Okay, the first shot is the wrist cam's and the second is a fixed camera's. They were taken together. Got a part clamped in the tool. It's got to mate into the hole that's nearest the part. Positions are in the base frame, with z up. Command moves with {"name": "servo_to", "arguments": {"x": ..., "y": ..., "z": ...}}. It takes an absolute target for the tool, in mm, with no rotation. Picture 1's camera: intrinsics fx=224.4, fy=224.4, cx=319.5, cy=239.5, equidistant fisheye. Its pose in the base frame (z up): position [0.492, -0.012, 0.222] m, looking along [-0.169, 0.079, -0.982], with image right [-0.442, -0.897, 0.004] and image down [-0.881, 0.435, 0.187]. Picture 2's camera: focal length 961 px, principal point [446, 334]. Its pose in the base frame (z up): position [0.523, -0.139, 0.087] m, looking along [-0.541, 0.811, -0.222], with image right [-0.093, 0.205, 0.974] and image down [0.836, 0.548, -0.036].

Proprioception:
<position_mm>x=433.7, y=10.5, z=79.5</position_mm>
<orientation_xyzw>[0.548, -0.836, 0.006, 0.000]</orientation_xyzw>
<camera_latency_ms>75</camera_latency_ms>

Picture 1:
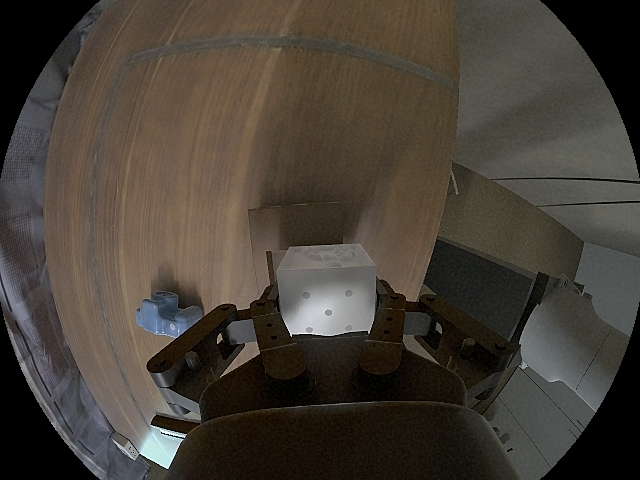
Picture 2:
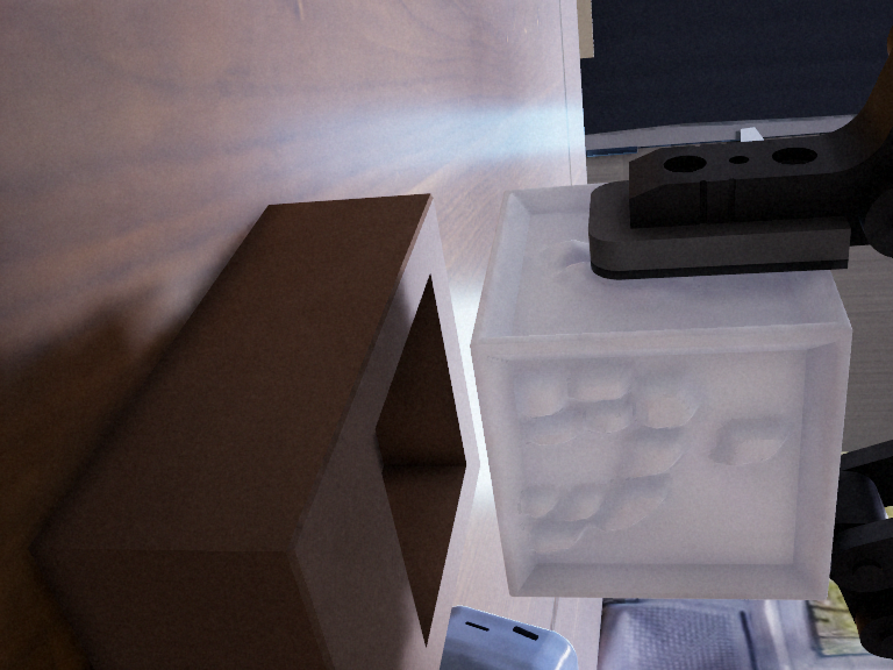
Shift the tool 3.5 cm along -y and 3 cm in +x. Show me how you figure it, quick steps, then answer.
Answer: Now at x=433.7, y=10.5, z=79.5
Move by x=30.0, y=-35.0, z=0.0
x: 433.7 + 30.0 = 463.7
y: 10.5 - 35.0 = -24.5
z: 79.5 + 0.0 = 79.5
Answer: {"name": "servo_to", "arguments": {"x": 463.7, "y": -24.5, "z": 79.5}}
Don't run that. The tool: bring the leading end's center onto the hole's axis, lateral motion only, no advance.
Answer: {"name": "servo_to", "arguments": {"x": 435.5, "y": 34.3, "z": 79.5}}
